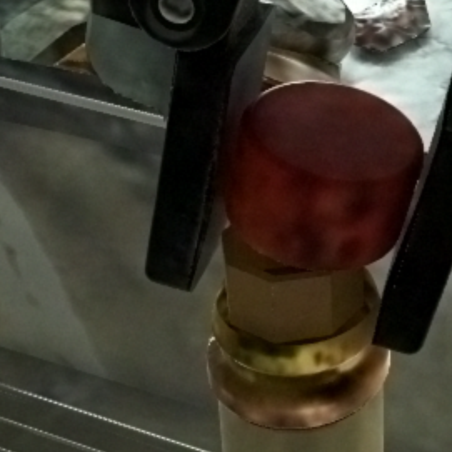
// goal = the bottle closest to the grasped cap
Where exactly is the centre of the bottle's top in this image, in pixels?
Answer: (292, 239)
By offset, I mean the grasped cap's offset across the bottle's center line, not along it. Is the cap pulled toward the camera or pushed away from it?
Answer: pushed
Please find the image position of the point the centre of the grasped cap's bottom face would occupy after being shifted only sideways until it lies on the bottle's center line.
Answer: (291, 216)
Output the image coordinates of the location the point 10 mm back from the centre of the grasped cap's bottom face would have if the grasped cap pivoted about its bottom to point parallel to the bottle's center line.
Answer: (312, 148)
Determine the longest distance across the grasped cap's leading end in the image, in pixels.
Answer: 180 px
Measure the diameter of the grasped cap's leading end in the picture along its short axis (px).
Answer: 111 px
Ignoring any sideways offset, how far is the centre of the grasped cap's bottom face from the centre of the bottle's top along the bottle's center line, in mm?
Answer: 4 mm
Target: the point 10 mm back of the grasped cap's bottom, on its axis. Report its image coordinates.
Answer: (328, 152)
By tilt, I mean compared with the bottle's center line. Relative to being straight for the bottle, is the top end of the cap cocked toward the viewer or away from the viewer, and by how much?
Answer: Toward the viewer, 5°
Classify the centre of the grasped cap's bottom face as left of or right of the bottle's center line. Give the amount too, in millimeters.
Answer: Right, 3 mm
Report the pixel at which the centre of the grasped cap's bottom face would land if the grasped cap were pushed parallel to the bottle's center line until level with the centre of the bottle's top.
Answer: (315, 234)
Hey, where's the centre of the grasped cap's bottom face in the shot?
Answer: (314, 211)
